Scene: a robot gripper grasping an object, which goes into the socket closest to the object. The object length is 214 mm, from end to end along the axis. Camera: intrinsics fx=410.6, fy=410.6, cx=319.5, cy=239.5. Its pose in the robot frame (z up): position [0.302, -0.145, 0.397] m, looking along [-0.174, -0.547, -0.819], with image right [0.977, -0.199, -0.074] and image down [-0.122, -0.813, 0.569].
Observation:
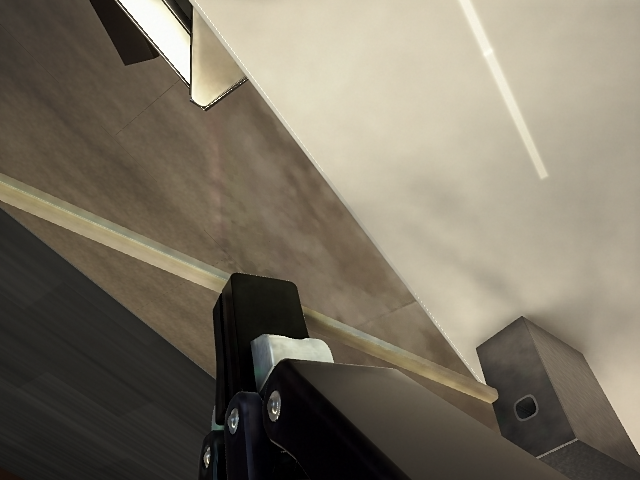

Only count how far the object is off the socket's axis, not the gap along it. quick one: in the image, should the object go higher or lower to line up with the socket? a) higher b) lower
a

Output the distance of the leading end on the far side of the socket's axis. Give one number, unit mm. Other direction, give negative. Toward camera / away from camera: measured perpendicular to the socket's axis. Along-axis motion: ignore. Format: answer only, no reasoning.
-0.3

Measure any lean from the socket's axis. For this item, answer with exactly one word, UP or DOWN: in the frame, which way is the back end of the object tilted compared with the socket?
DOWN

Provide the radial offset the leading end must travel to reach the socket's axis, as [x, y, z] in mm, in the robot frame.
[0.9, 0.9, -1.5]

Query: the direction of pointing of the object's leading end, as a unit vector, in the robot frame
[0.77, -0.64, -0.01]

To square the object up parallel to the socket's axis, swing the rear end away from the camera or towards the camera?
towards

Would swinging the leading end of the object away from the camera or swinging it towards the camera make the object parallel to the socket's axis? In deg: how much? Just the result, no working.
2.7 degrees away
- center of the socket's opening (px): (525, 408)
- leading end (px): (492, 396)
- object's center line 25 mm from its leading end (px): (436, 372)
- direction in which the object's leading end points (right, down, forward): [0.88, 0.42, 0.23]
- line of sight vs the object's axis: 48.7 degrees
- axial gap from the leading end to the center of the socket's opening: 16.5 mm
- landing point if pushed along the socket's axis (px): (524, 413)
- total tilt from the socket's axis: 5.2 degrees
